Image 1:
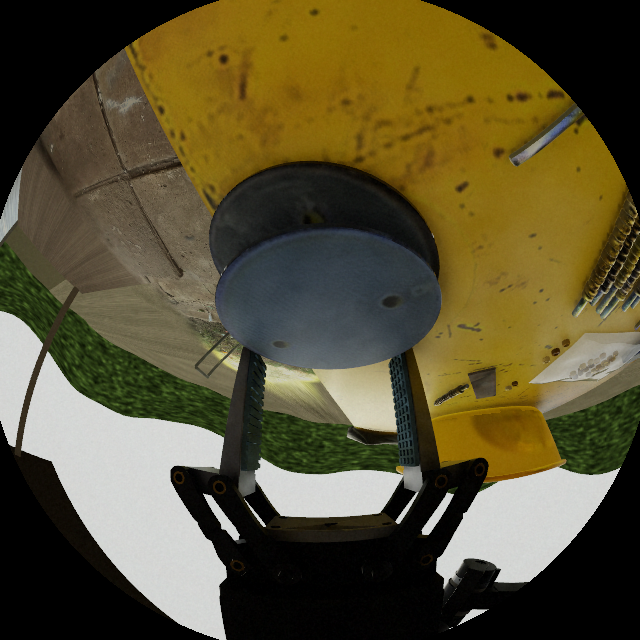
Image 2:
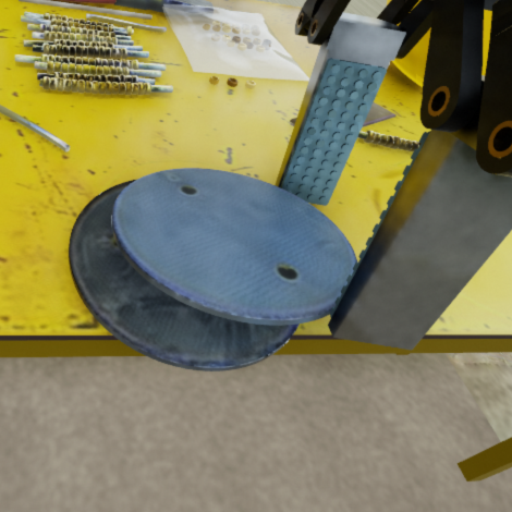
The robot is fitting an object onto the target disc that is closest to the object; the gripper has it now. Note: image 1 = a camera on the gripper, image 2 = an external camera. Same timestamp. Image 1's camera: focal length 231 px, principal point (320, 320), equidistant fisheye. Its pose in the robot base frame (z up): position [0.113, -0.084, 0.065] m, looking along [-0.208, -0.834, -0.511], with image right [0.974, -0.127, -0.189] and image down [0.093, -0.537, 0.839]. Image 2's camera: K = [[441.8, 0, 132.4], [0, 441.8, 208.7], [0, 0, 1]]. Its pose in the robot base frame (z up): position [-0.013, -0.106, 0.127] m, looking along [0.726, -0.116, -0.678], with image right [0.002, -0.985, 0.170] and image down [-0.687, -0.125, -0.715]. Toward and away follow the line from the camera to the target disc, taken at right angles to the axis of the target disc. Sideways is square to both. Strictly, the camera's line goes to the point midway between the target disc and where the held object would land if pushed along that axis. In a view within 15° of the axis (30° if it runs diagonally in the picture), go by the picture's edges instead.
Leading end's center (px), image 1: (328, 321)
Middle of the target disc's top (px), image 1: (316, 279)
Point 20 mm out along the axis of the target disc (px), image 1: (304, 325)
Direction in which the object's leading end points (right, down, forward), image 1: [0.02, -0.82, 0.57]
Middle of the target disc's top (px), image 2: (189, 253)
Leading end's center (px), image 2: (230, 231)
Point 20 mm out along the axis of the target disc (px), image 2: (204, 215)
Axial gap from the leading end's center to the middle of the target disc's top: 9.5 mm
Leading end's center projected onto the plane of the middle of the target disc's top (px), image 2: (222, 248)
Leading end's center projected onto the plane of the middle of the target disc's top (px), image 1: (332, 302)

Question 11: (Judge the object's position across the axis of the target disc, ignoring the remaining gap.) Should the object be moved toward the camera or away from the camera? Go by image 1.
toward the camera

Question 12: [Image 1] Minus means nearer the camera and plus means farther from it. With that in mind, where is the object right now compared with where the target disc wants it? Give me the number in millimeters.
+12.0 mm

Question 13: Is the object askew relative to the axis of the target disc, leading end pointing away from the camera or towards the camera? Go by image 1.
Away

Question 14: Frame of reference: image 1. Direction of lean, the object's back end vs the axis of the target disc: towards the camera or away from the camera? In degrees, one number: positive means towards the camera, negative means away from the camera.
4

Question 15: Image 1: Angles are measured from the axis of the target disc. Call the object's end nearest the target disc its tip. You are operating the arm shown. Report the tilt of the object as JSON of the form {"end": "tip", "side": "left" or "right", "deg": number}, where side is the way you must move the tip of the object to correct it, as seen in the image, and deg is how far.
{"end": "tip", "side": "right", "deg": 9}

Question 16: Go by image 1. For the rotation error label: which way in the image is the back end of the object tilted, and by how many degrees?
Right, 9°

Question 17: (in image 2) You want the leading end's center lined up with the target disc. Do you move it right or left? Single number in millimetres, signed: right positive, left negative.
-10.6

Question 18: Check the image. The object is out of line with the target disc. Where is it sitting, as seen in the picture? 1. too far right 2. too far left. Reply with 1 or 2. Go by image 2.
1
